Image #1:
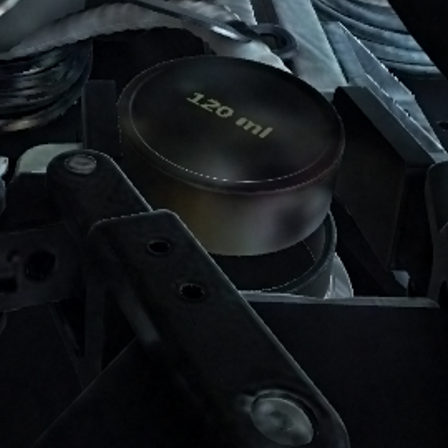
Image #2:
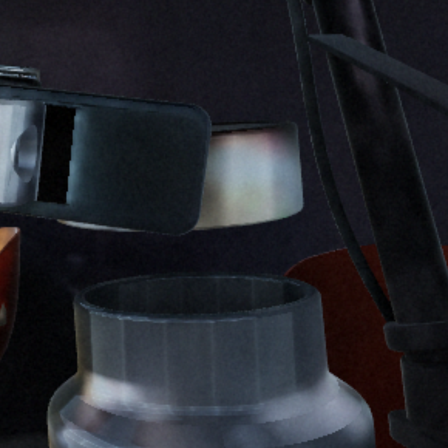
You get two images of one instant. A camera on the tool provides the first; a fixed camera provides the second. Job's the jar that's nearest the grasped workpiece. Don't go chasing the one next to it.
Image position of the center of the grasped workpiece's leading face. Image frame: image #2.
[174, 210]

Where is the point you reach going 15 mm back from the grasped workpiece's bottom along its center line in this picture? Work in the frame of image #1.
[228, 119]

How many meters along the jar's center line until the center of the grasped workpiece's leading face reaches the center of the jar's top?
0.0150 m

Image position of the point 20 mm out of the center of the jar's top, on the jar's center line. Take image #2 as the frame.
[182, 186]

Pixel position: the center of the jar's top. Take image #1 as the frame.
[234, 217]

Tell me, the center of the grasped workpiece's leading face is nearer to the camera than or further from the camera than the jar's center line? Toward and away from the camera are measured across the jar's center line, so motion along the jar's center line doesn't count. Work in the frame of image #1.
Nearer

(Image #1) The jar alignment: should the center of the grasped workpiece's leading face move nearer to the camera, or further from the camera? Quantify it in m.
Further, 0.0028 m

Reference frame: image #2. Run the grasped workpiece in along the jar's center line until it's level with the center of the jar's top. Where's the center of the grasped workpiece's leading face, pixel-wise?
[180, 285]

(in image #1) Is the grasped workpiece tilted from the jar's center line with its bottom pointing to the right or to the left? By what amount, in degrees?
Left, 5°

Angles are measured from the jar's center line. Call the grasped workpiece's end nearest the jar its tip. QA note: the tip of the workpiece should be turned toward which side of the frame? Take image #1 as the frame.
Right

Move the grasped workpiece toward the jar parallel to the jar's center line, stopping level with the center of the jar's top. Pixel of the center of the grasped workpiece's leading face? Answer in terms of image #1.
[217, 223]

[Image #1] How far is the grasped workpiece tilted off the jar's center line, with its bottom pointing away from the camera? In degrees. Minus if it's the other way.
-1

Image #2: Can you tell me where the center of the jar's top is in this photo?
[191, 288]

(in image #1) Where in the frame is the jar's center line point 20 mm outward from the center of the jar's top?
[238, 150]

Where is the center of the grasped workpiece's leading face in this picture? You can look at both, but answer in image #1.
[219, 174]

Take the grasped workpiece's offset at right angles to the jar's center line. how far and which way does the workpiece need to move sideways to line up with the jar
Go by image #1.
3.9 mm right
